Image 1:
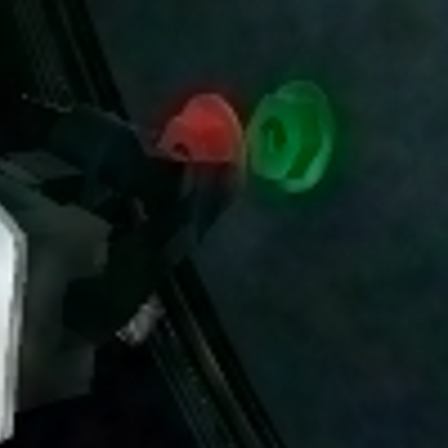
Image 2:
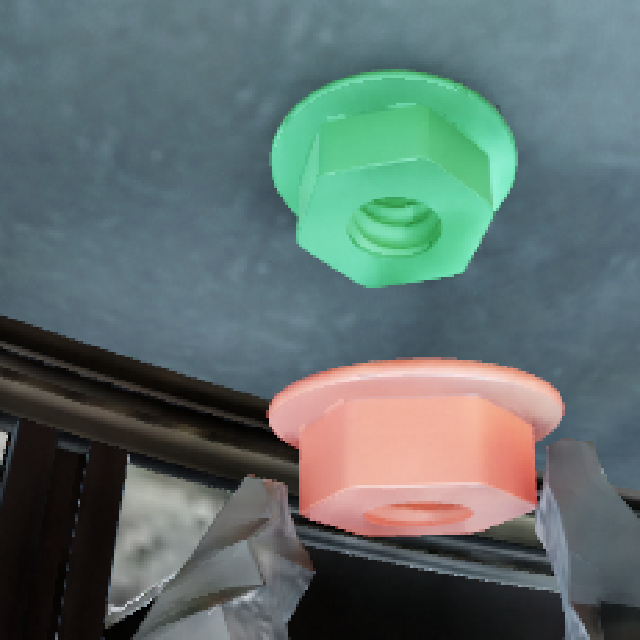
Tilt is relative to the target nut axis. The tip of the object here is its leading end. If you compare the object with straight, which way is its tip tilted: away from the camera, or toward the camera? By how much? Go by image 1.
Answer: Toward the camera, 5 degrees

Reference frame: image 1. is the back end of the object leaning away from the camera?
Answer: yes

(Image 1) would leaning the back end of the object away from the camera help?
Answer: no

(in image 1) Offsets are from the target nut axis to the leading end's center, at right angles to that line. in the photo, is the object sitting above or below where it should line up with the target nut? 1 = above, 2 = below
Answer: 2

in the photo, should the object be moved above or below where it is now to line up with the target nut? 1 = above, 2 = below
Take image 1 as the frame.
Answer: 1

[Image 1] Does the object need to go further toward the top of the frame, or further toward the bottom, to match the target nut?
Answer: Further toward the top

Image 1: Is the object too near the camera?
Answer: Yes

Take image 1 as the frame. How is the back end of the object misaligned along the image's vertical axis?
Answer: Tilted down
